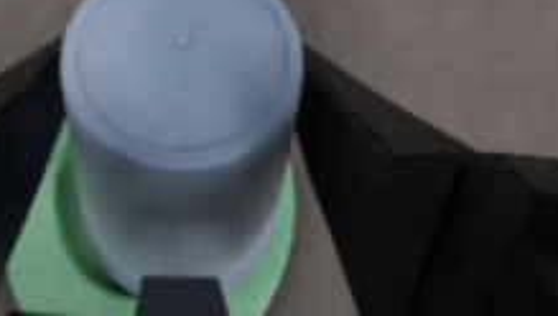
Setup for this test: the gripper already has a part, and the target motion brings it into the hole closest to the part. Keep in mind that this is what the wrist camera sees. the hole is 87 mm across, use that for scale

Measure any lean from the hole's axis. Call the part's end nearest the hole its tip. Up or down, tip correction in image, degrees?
Up 12°

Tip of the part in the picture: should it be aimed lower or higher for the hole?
higher

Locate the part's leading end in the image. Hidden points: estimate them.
(180, 175)

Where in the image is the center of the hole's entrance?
(149, 179)

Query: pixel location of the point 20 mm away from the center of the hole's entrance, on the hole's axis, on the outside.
(146, 175)

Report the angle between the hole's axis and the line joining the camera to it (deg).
5°

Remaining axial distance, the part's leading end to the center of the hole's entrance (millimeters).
Unclear from nearly end-on: probably 7 to 29 mm. A side view would settle it.

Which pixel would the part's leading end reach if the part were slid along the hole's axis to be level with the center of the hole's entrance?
(180, 177)
